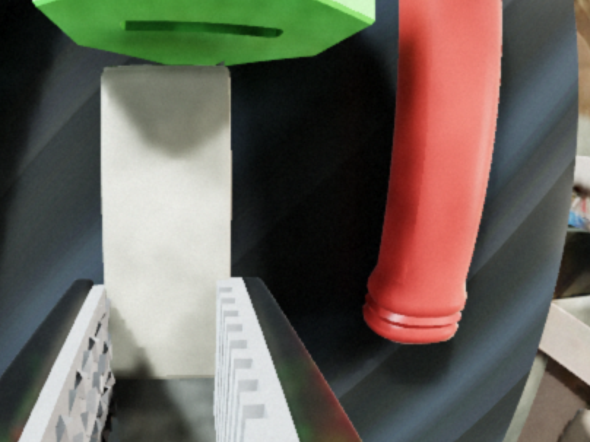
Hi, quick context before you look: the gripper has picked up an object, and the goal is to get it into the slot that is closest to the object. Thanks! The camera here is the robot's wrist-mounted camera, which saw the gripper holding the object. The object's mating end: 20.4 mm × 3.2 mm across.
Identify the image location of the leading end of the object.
(168, 58)
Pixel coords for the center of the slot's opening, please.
(201, 27)
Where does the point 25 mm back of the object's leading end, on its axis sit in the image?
(164, 217)
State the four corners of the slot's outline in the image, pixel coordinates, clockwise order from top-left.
(117, 20), (286, 29), (277, 38), (122, 31)
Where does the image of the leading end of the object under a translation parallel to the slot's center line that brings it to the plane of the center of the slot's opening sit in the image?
(168, 36)
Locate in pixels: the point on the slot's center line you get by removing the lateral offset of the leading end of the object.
(201, 51)
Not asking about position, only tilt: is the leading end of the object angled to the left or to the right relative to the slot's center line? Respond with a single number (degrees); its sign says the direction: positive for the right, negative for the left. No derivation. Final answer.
-1
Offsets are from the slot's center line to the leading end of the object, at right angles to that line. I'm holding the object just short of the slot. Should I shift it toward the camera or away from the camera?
I should shift it toward the camera.
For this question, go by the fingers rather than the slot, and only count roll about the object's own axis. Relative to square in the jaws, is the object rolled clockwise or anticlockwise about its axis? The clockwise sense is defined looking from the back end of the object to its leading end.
Clockwise
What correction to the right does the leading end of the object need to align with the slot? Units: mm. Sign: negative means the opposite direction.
4.8
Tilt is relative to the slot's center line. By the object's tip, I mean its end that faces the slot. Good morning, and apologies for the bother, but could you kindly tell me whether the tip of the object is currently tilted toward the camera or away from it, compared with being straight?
Away
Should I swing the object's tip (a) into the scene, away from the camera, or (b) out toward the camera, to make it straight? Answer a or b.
b
